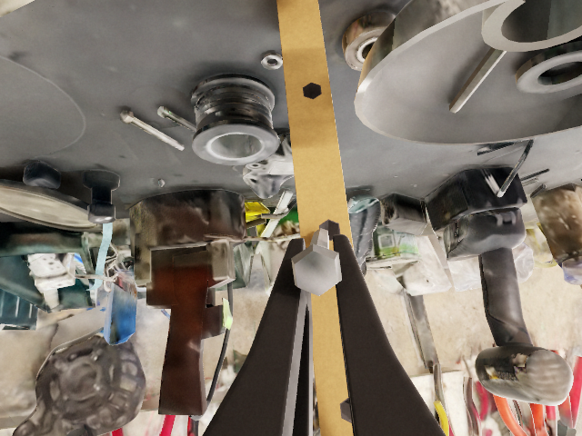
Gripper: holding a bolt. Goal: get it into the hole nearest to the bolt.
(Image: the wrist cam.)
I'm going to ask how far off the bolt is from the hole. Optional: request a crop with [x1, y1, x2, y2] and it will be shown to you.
[260, 170, 360, 270]
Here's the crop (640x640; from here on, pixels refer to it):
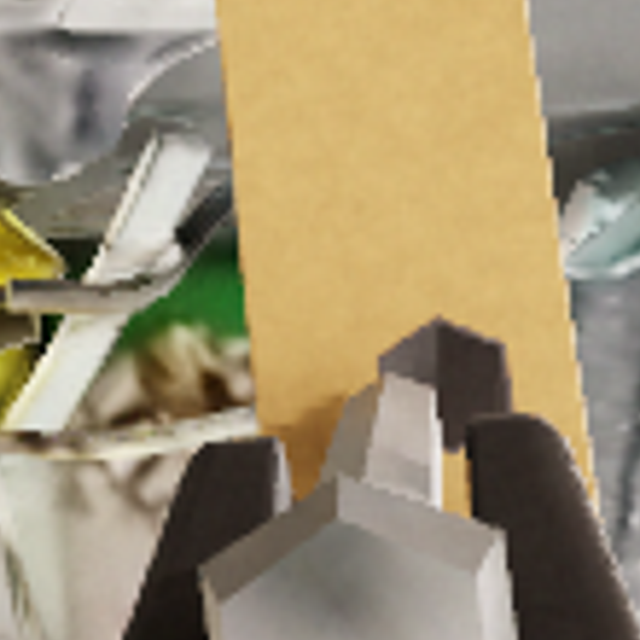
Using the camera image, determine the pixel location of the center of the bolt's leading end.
[392, 419]
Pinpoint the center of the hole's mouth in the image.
[445, 385]
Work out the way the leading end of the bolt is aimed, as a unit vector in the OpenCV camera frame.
[0.10, -0.07, 0.99]
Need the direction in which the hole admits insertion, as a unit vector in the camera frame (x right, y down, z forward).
[0.10, 0.28, 0.95]
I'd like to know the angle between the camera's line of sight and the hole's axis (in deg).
15°
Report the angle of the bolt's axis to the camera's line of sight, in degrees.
7°
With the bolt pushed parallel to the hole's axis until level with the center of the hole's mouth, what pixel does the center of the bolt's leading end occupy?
[393, 426]
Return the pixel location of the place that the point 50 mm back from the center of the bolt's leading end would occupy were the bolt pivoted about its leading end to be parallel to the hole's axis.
[364, 63]
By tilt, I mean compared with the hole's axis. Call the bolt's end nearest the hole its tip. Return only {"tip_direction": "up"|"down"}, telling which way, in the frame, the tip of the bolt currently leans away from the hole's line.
{"tip_direction": "up"}
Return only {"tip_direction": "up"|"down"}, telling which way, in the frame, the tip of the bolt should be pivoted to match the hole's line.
{"tip_direction": "down"}
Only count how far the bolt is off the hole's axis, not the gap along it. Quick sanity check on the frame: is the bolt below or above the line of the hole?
Below
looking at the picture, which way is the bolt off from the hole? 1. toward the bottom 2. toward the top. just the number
1
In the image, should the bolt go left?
No
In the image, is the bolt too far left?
Yes
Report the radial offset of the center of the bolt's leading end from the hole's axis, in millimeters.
3.6 mm
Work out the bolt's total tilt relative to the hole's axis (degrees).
20°
